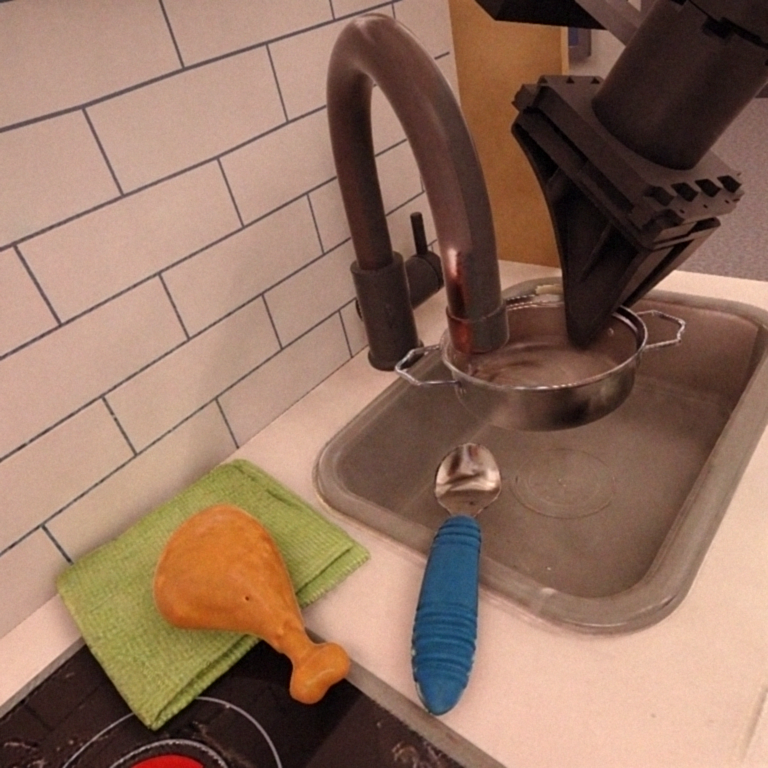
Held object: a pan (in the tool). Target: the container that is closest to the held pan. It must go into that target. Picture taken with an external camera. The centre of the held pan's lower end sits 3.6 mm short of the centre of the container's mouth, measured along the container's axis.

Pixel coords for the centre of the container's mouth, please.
(558, 391)
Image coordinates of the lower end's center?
(541, 386)
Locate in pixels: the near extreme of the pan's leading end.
(543, 434)
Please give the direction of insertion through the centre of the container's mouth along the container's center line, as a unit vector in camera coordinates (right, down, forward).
[0.20, 0.80, 0.56]
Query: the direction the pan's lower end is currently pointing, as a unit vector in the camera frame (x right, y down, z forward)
[0.18, 0.85, 0.50]
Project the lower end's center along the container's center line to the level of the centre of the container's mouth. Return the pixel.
(542, 392)
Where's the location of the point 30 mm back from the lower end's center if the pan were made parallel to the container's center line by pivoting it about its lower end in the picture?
(538, 339)
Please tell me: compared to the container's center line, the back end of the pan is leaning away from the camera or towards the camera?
away
